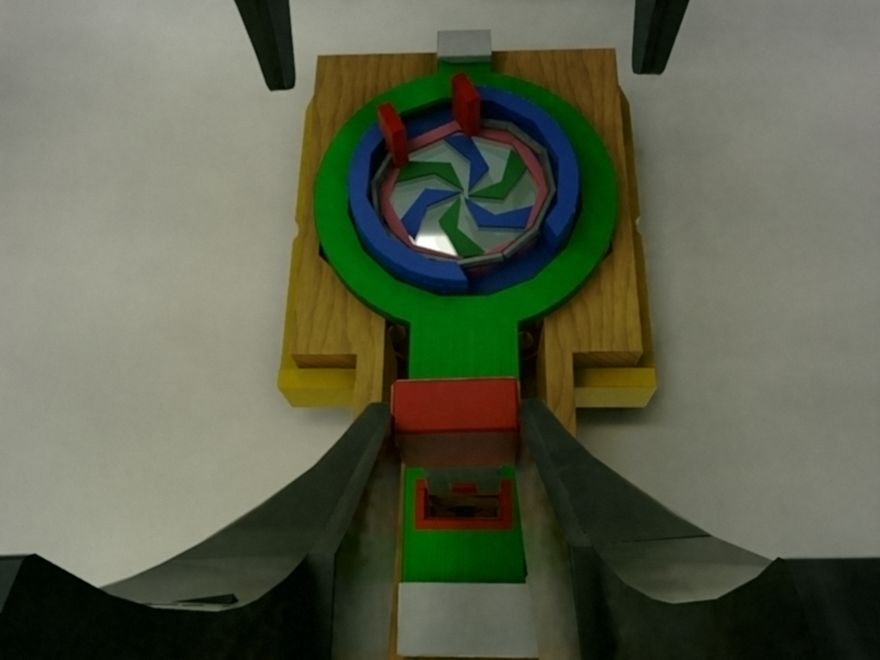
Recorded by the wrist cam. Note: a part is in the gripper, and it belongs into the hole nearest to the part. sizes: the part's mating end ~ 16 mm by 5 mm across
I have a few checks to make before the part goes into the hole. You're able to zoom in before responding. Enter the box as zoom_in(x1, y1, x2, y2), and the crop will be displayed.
zoom_in(350, 370, 540, 560)
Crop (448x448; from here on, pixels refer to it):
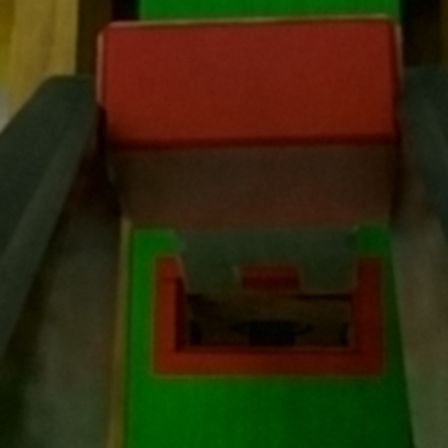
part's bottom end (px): (271, 276)
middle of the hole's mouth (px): (268, 315)
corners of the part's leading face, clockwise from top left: (197, 260), (346, 257), (347, 291), (197, 295)
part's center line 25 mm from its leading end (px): (262, 195)
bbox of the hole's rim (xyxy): [179, 282, 357, 349]
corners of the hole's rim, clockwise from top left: (180, 282), (355, 282), (357, 349), (179, 348)
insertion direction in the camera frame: [0.05, 0.39, 0.92]
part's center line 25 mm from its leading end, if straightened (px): (265, 214)
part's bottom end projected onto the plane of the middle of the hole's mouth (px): (273, 291)

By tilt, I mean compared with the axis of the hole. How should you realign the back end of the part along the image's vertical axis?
Tilt it down

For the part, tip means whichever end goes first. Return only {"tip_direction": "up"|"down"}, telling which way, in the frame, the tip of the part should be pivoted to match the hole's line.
{"tip_direction": "up"}

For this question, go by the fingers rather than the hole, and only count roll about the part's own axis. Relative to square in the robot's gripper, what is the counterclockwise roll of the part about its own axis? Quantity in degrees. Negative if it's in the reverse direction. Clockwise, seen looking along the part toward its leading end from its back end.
0

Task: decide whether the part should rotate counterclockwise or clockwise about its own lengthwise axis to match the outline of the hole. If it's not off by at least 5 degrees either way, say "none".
none

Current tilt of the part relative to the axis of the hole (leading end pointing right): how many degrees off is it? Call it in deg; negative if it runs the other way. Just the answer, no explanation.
1

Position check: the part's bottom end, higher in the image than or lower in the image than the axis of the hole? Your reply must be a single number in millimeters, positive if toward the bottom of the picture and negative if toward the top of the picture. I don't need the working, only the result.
-2

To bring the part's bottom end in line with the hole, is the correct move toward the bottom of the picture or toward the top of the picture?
down

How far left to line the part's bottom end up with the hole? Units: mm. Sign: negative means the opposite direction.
1
